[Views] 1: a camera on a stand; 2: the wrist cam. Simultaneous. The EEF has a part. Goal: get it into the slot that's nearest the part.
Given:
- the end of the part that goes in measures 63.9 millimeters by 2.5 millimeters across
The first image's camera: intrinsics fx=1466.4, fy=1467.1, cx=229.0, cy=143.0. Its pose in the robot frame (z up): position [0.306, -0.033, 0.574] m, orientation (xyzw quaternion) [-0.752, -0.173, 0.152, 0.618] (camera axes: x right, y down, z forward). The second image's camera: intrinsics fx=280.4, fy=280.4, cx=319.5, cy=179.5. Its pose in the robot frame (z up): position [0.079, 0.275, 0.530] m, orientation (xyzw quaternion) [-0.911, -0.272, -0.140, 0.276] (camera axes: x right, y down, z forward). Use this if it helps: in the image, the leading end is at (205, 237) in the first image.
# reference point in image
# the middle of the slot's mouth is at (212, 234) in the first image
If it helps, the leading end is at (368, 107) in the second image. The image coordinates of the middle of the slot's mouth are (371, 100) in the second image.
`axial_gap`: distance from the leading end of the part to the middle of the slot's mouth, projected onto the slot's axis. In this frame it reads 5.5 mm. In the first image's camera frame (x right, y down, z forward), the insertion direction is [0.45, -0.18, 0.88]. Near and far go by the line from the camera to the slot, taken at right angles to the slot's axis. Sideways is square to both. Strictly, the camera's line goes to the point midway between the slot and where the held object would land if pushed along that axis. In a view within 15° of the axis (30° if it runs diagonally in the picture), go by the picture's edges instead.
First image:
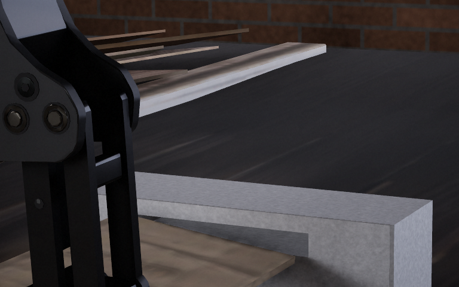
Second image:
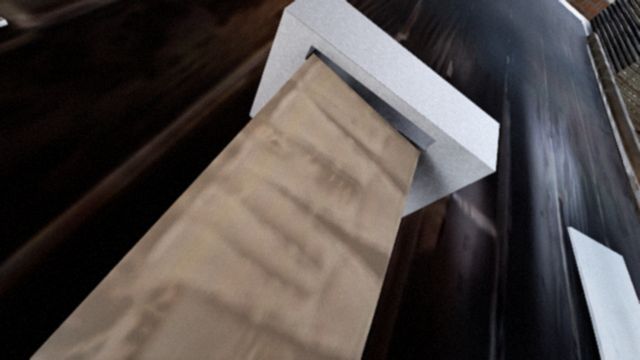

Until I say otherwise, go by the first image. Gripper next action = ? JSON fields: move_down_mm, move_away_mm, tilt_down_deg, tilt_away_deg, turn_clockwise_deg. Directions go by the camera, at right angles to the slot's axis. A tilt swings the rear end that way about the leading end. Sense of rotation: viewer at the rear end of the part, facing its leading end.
{"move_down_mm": 0.1, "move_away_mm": 0.5, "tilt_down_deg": 0, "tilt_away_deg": 1, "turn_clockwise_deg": -7}
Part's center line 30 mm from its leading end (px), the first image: (162, 259)
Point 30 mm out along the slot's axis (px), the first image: (167, 256)
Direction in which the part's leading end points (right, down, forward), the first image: [0.43, -0.17, 0.89]
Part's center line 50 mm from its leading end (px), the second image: (323, 190)
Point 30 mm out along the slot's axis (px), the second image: (346, 141)
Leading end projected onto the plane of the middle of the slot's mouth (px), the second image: (372, 100)
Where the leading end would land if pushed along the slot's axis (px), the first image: (213, 233)
